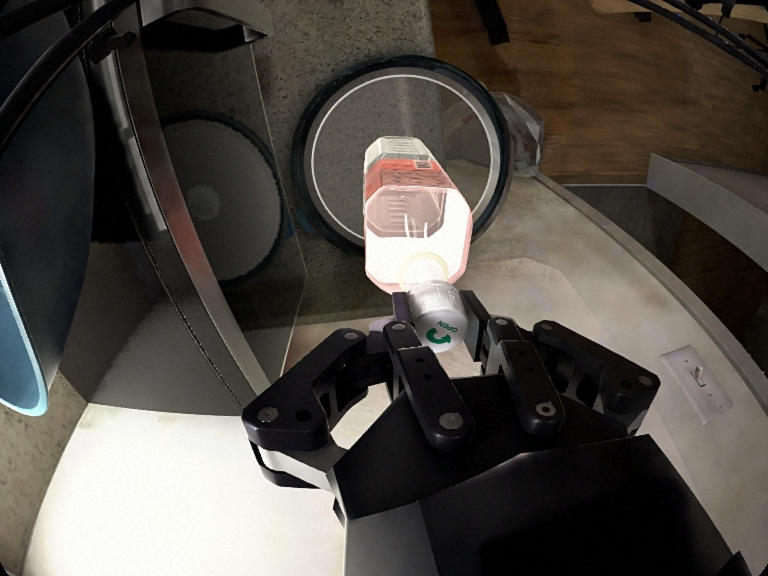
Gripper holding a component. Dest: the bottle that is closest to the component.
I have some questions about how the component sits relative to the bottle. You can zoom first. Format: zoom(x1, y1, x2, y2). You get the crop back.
zoom(370, 240, 490, 360)
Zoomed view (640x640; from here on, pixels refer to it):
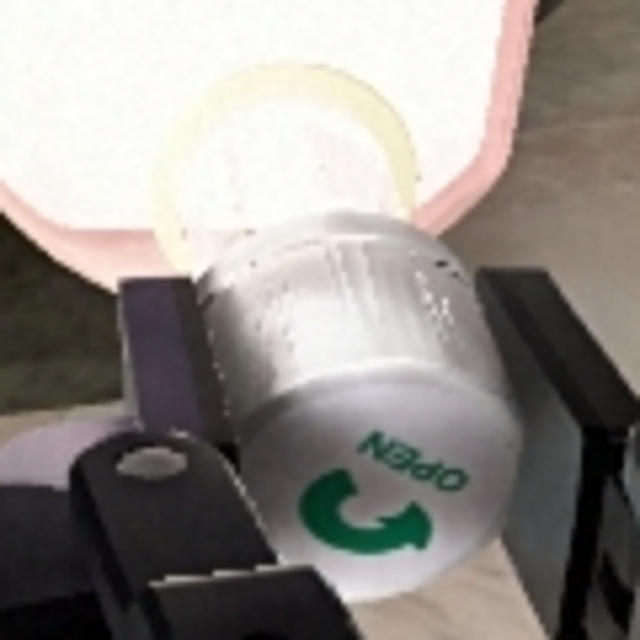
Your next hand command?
Move the component 4.0 mm away from the camera. Then push it straight on.
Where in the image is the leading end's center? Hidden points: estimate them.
(323, 337)
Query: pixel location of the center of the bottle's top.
(313, 295)
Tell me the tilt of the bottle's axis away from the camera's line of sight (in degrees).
38 deg
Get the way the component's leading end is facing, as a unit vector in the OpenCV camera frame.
[-0.04, -0.57, 0.82]
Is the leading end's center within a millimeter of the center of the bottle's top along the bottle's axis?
No
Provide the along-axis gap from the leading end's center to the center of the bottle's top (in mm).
12.3 mm
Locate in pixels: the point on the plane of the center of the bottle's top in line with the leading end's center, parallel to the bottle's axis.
(307, 266)
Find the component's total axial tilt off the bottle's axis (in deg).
1 deg
